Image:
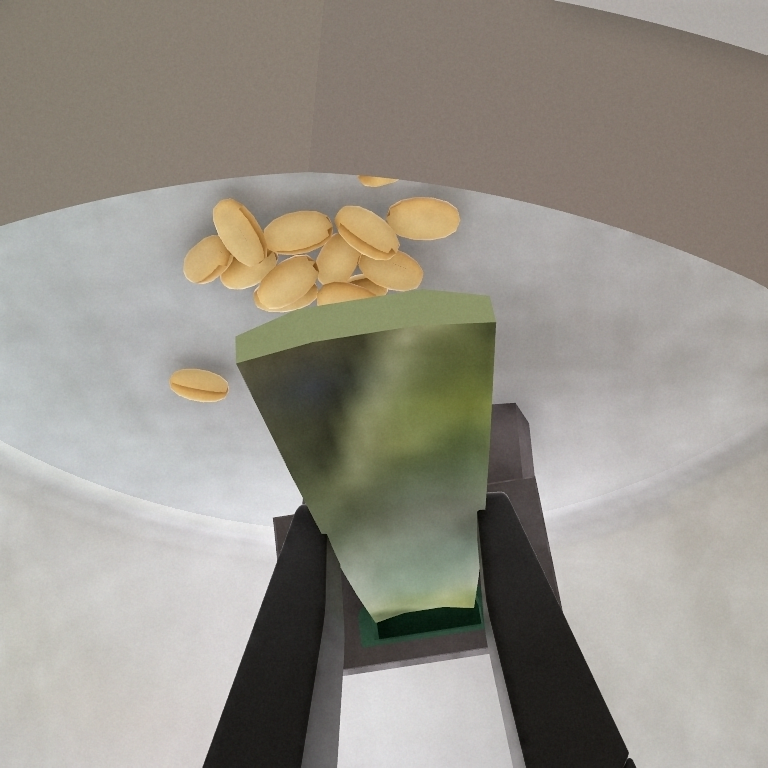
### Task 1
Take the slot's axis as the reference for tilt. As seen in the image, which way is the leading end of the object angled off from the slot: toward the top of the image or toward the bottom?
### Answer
bottom
